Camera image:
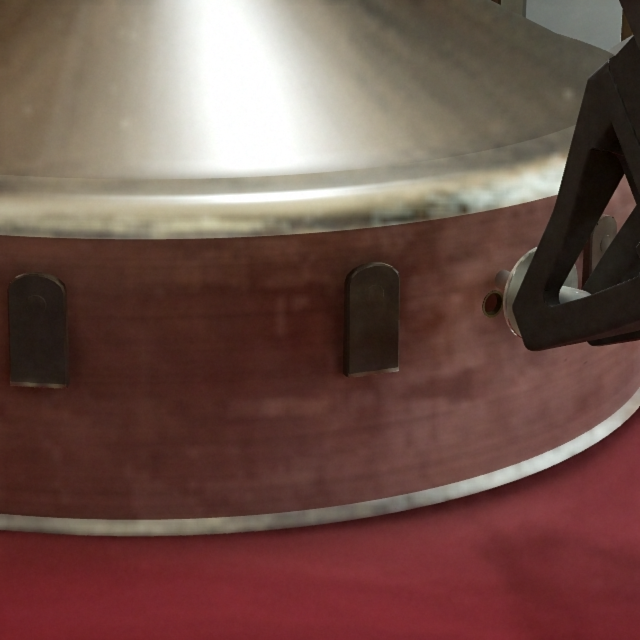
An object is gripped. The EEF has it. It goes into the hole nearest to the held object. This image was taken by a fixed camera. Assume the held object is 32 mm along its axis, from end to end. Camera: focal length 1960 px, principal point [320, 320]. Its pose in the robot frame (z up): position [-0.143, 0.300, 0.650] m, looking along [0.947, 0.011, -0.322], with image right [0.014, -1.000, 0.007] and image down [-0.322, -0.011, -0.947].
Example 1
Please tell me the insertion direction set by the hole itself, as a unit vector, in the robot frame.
[0.79, 0.62, 0.00]
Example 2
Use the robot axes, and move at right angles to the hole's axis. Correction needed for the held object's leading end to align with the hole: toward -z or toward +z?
-z
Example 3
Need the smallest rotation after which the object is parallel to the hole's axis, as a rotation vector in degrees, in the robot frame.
[0, -1, 0]
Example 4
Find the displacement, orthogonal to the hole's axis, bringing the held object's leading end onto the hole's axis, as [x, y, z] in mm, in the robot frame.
[-1.1, 1.4, -7.3]
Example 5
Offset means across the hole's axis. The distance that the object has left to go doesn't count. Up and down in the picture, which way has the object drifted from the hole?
Up
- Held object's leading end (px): [501, 279]
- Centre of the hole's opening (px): [493, 304]
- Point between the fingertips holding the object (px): [553, 327]
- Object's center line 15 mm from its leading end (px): [538, 292]
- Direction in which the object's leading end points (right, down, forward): [-0.60, -0.25, 0.76]
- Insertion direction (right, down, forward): [-0.61, -0.26, 0.75]
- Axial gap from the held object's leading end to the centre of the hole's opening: 1.0 mm
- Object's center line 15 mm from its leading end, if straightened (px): [538, 292]
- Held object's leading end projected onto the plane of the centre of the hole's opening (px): [499, 278]
